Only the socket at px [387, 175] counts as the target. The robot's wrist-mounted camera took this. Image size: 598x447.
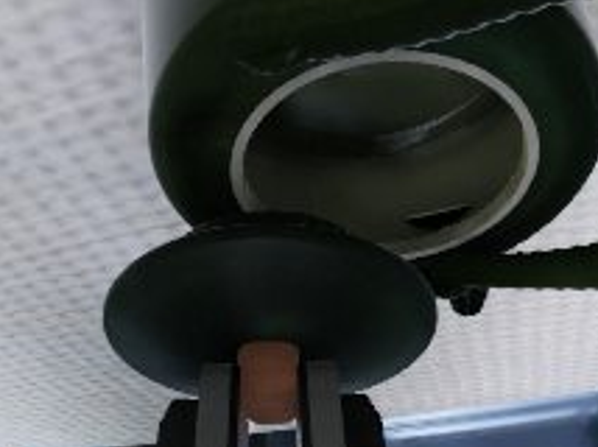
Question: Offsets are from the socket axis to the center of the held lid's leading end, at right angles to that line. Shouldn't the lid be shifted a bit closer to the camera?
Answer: Yes
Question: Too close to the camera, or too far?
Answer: Too far.
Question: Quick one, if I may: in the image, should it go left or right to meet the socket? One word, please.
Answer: right
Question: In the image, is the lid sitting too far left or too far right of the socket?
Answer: Left
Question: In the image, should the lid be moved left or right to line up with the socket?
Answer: Right
